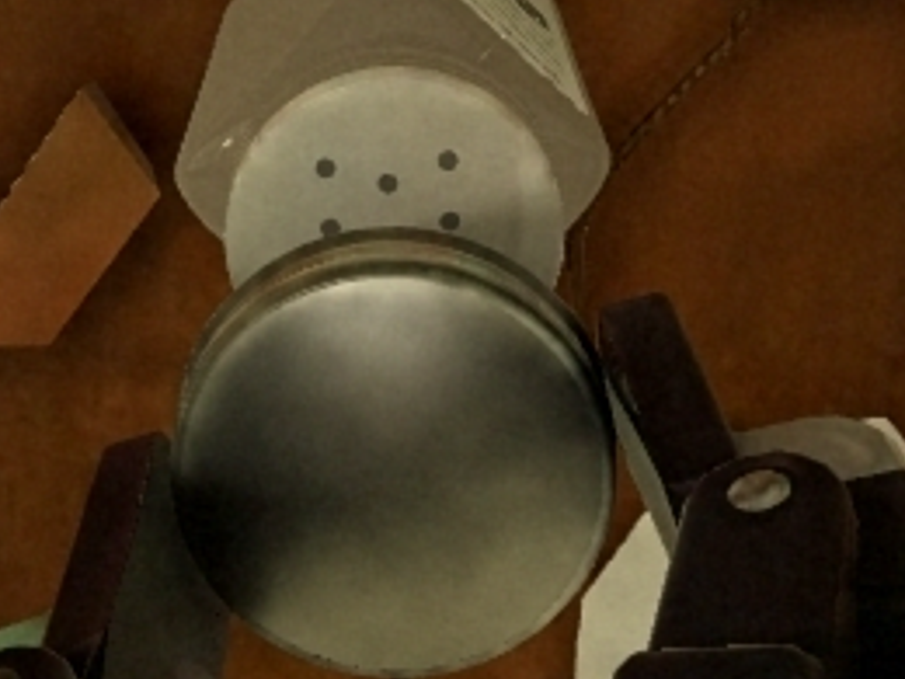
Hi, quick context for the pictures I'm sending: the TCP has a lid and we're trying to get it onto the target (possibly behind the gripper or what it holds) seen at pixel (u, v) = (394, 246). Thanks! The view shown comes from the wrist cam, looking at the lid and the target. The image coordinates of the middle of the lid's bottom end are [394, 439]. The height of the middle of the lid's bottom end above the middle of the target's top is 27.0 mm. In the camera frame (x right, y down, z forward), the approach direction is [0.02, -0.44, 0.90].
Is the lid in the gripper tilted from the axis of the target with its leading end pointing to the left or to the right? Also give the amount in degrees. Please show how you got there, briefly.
Leading end at [394, 439]
10 mm back along its center line: [390, 477]
If it were straight, that would be at [396, 490]
The difference has a component of 4.7 px to the left
At about 10.44 px/mm, that's 4.7 / 10.44 = 0.5 mm
Its tail end leans asin(0.5 / 10) = 3° that way, so its leading end points to the right
Final answer: Right, 3 degrees

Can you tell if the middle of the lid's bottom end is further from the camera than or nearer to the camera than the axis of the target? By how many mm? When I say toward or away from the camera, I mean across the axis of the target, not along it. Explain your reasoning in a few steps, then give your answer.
Leading end at [394, 439], target at [394, 246]
Gap along the axis ≈ 27.0 mm
Pushed straight on, it lands at [390, 324]
Its miss has a component of 78.2 px further from the camera
Scale that way ≈ 7.94 px/mm
Offset = 78.2 / 7.94 = 9.8 mm
Final answer: Further, 9.8 mm

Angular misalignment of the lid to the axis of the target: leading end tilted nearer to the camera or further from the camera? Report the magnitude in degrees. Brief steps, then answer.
If it were straight, the lid would be seen about 30° from end-on
It's seen about 21° from end-on
Its tail end leans 30 - 21 = 9° nearer to the camera, so its leading end points further from the camera
Final answer: Further, 9 degrees

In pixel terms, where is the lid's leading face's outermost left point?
[176, 443]

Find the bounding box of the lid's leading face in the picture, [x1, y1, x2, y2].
[177, 224, 616, 636]

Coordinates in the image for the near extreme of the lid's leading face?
[388, 224]

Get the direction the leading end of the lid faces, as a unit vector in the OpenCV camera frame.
[0.07, -0.31, 0.95]

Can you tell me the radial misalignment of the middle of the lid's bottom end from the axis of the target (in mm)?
9.9 mm
